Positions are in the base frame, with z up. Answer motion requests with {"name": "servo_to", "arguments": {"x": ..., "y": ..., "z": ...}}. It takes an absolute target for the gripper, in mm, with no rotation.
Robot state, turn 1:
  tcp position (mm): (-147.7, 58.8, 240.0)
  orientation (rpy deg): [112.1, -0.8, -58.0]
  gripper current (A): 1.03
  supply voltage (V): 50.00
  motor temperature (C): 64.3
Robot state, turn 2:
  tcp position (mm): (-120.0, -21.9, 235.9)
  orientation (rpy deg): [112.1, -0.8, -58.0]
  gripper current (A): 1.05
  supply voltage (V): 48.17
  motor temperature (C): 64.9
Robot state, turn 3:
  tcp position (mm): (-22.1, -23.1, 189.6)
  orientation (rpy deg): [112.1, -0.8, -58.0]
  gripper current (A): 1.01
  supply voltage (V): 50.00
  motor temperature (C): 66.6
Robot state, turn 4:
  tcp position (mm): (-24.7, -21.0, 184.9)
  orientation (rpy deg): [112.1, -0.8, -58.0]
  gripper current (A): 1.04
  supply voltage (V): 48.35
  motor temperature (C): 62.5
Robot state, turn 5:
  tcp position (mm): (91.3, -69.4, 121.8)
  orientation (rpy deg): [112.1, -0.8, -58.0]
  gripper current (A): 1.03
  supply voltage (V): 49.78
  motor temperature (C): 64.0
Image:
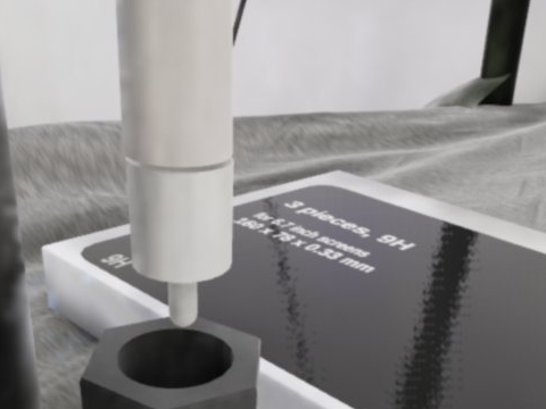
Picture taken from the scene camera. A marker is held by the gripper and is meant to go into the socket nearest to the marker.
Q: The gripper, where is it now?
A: (91.3, -69.4, 121.8)
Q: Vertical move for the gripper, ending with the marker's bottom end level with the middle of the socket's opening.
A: {"name": "servo_to", "arguments": {"x": 91.3, "y": -69.4, "z": 118.8}}
